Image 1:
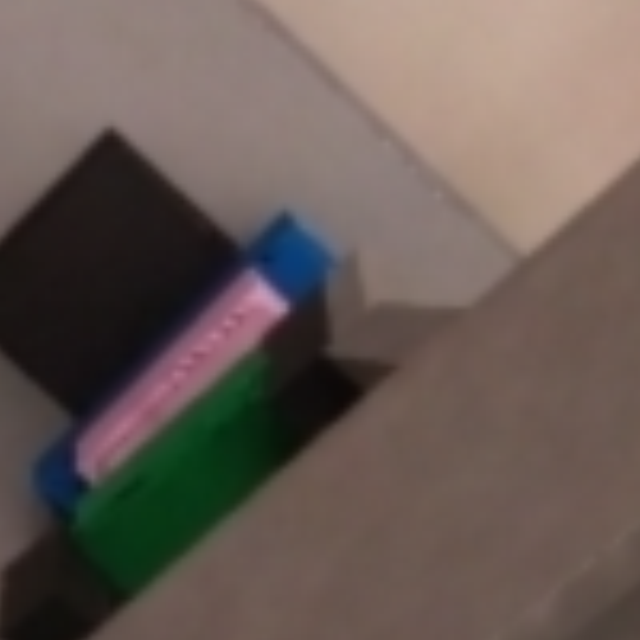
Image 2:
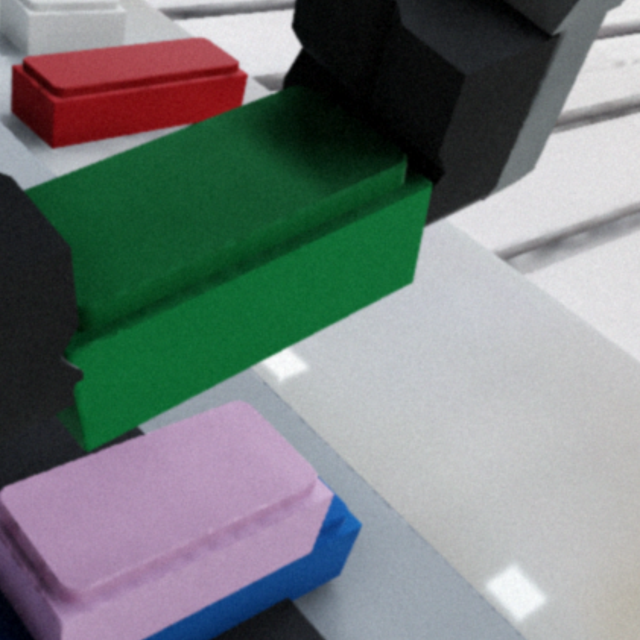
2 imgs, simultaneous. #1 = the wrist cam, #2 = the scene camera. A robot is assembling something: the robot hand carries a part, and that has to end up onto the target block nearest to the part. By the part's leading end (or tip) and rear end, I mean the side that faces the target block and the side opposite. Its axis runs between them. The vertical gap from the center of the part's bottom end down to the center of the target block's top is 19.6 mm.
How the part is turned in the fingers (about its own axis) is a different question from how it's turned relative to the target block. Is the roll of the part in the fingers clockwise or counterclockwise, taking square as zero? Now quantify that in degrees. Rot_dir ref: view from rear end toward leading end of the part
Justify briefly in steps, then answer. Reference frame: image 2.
Across its leading end, its midline runs from [33, 387] to [353, 233]
Square in the fingers, that would run from [34, 389] to [351, 232]
So it's rolled about 1° clockwise
=> 1 degree clockwise
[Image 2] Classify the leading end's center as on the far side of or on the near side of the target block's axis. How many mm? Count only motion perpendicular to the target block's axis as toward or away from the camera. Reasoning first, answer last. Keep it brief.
Image 2: leading end at [205, 304], target block at [167, 483]
Image 1: leading end at [229, 459], target block at [214, 426]
Let g be the gap along the axis, d the offset away from image 2's camera, and s the offset to the right in image 2
s ≈ 0.2 mm
In image 2 it looks 15.1 mm out along the axis: 0.69 g + 0.73 d = 15.1
In image 1 it looks 4.0 mm out along the axis: 0.31 g - 0.93 d + 0.19 s = 4.0
Solving: g = 19.5 mm, d = 2.2 mm
=> 2.2 mm to the far side
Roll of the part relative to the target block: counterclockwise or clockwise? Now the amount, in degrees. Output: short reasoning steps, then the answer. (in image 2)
Across its leading end, its midline runs from [33, 387] to [353, 233]
Matched to the target block, that would run from [34, 389] to [352, 232]
So it's rolled about 1° clockwise
=> 1 degree clockwise
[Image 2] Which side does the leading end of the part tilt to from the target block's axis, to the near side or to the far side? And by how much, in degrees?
7 degrees to the far side
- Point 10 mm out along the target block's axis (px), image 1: [221, 452]
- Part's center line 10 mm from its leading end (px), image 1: [222, 501]
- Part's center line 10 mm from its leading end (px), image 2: [202, 200]
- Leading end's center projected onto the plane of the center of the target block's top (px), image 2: [172, 466]
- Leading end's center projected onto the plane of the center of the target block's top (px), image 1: [215, 407]
